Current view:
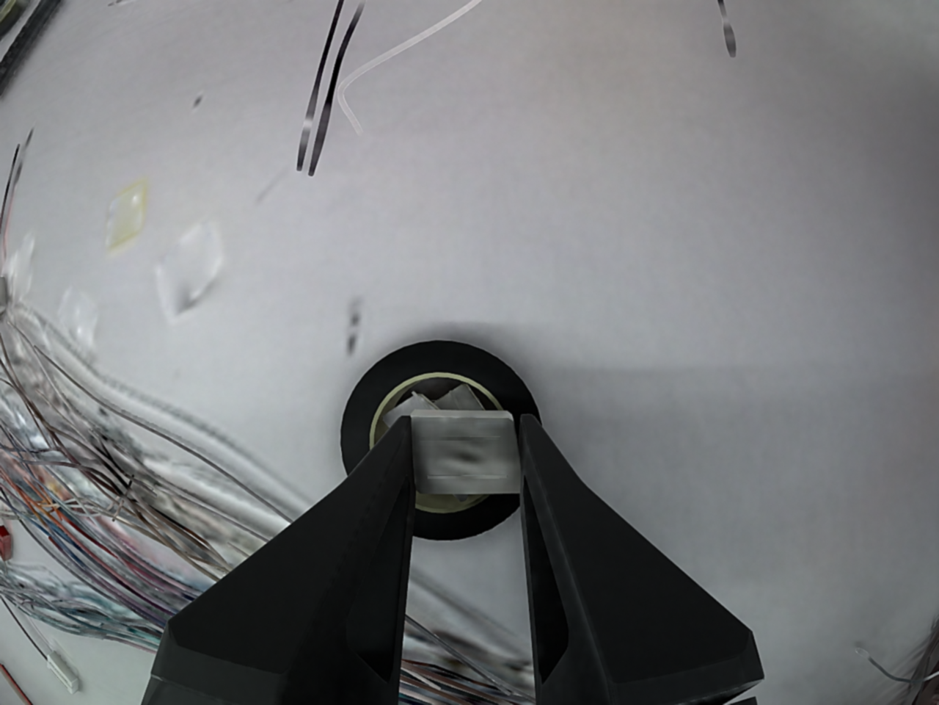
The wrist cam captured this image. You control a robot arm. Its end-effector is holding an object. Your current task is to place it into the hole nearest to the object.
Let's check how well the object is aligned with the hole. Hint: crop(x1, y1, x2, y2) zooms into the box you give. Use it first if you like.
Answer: crop(300, 250, 640, 590)
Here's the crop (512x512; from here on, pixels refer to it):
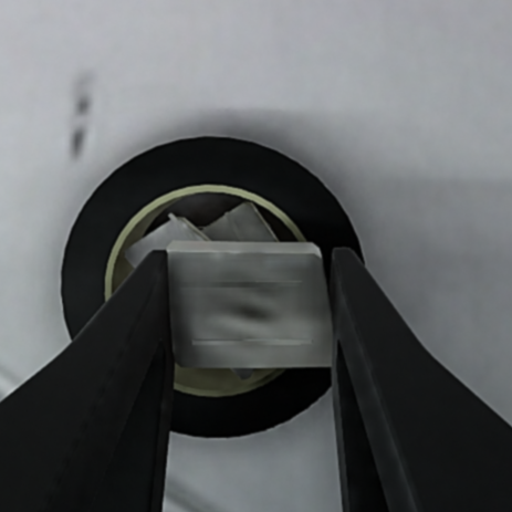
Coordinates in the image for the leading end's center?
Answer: [252, 296]
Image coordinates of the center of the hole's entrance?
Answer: [210, 293]
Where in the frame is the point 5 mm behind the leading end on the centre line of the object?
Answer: [251, 305]
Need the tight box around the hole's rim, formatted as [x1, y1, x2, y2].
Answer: [112, 190, 313, 389]
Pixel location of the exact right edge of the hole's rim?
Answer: [314, 294]
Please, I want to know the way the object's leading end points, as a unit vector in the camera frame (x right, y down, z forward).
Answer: [0.03, -0.07, 1.00]
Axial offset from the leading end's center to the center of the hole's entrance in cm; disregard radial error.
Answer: Unclear from nearly end-on: about 0.00 to 1.10 cm. A look from the side would help.
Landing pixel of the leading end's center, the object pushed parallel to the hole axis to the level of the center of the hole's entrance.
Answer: [253, 292]
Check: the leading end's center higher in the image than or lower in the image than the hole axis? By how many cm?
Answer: Higher, 0.03 cm
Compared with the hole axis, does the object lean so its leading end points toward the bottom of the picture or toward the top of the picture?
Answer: Up
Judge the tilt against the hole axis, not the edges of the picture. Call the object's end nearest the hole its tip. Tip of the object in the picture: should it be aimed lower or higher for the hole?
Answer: lower
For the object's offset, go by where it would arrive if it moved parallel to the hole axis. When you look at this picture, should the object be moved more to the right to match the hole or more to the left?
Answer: left
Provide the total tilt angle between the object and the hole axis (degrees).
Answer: 7°
